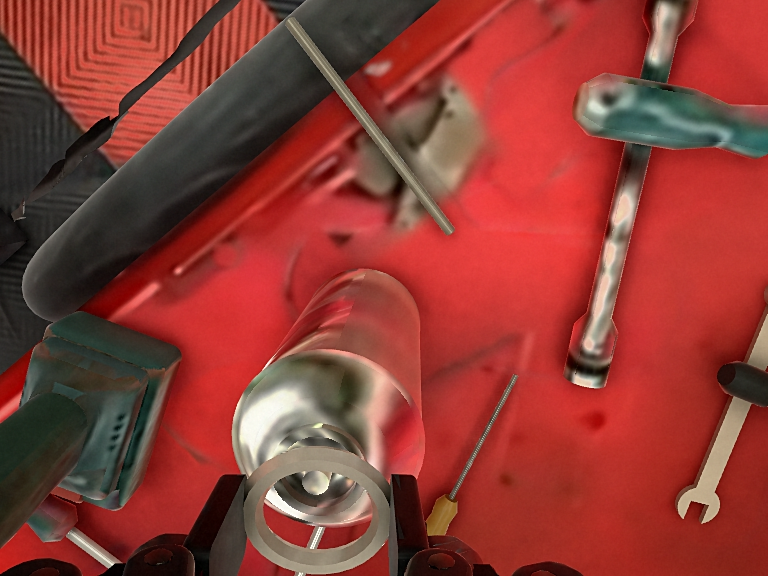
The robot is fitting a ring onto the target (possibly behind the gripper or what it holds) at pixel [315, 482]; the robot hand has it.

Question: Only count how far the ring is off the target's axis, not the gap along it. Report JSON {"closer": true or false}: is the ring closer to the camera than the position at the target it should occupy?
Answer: {"closer": true}
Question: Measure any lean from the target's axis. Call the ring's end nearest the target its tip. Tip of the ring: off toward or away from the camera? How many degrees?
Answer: Toward, 8.6°
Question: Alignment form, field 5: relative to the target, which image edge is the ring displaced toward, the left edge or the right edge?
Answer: Right edge
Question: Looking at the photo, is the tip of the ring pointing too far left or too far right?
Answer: It's pointing too far left.
